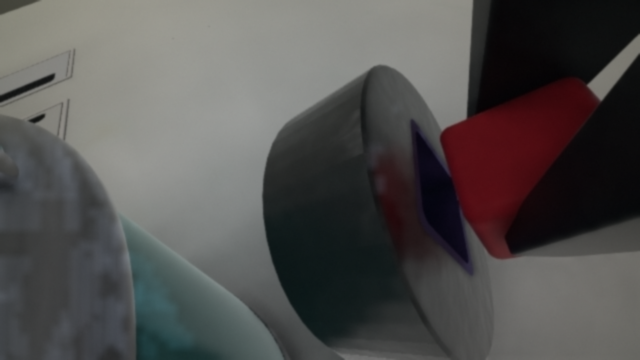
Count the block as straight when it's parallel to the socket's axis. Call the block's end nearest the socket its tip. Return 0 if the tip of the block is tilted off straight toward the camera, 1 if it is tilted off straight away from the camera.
0
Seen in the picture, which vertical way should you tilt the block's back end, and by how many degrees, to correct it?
Down, 2.3°
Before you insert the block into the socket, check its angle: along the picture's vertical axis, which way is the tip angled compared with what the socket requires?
Down
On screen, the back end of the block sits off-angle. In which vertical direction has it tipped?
Up
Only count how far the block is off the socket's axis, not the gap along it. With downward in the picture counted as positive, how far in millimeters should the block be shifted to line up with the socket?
-1 mm
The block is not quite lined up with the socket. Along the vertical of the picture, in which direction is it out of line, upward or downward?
Downward
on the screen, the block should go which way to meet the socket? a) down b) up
b
